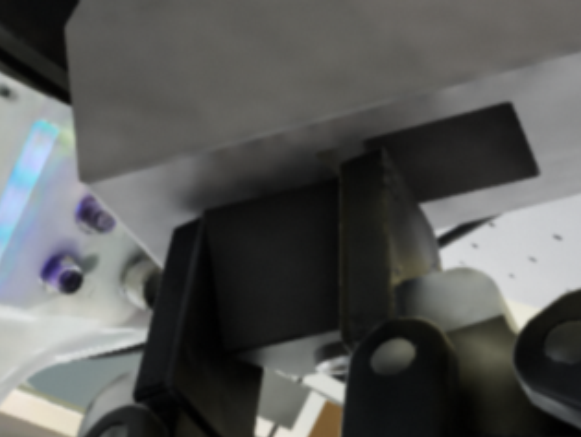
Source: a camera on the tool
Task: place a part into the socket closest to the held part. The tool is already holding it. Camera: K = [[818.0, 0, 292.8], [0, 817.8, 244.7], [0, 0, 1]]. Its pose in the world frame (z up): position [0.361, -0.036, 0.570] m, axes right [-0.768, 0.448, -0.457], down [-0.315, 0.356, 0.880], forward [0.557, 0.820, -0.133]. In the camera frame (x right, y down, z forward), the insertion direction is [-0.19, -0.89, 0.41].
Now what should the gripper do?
Shift the part 23.0 mm right. Then push it straight in.
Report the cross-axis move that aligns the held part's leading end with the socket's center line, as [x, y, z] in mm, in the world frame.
[-16.8, 4.9, -15.0]
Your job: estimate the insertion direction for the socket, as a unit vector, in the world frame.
[0.65, -0.07, -0.75]
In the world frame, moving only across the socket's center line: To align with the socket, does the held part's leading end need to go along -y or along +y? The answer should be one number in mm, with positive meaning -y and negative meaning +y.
-4.9
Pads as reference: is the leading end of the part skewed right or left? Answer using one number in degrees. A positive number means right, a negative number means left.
1
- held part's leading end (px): (310, 214)
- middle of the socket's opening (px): (436, 165)
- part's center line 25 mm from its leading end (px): (339, 352)
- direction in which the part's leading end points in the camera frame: [-0.18, -0.90, 0.40]
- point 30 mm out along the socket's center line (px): (486, 330)
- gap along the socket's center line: 2.5 mm
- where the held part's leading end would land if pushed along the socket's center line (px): (307, 202)
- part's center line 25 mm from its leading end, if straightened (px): (340, 351)
